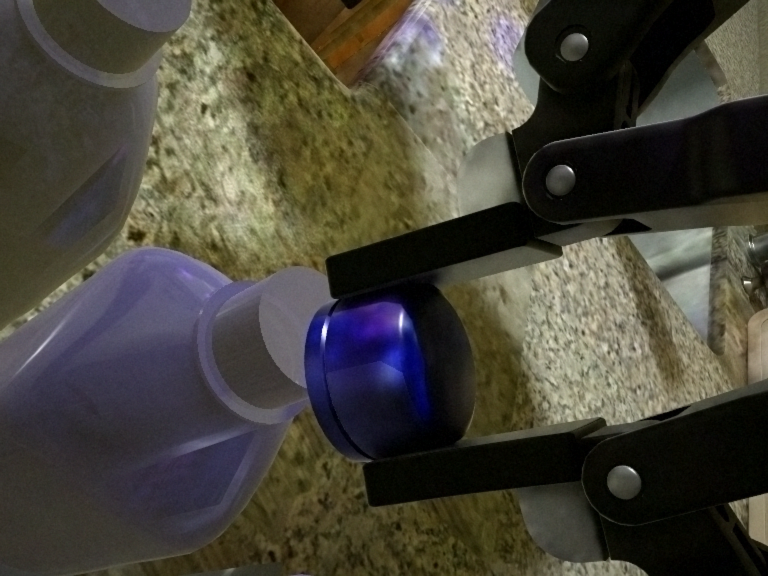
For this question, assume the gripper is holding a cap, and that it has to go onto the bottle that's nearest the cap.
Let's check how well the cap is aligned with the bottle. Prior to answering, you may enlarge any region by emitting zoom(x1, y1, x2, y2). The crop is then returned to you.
zoom(110, 196, 490, 576)
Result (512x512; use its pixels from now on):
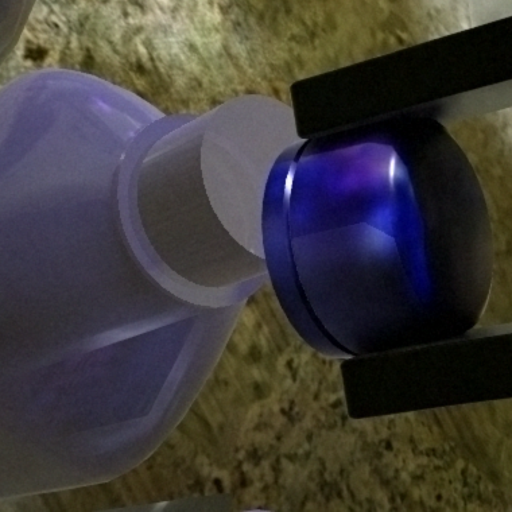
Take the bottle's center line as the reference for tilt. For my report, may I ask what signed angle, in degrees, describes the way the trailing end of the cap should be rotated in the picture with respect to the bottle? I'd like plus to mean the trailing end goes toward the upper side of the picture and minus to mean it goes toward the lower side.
+7°
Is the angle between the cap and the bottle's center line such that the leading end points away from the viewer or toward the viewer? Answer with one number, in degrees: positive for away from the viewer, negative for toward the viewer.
-11
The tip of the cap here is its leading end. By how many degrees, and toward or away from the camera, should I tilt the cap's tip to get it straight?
11 degrees, away from the camera.
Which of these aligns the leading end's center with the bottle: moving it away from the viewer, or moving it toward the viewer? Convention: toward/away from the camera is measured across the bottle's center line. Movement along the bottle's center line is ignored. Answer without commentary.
Away
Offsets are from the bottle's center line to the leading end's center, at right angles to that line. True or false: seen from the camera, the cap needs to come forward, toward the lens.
False
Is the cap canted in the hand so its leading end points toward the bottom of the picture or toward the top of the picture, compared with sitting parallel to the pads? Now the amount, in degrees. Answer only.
0 degrees
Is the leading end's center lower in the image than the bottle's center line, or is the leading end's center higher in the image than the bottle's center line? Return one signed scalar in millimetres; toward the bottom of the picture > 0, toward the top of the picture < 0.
+12
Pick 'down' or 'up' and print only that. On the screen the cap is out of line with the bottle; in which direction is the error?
down
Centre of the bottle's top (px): [273, 176]
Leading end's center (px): [329, 246]
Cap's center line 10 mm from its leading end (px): [391, 232]
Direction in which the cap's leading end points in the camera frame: [-0.85, 0.24, 0.48]
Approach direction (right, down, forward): [-0.70, 0.32, 0.64]
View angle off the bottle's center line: 44 degrees
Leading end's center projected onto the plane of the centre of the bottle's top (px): [287, 261]
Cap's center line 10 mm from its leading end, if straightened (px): [380, 228]
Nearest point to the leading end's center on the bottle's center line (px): [314, 158]
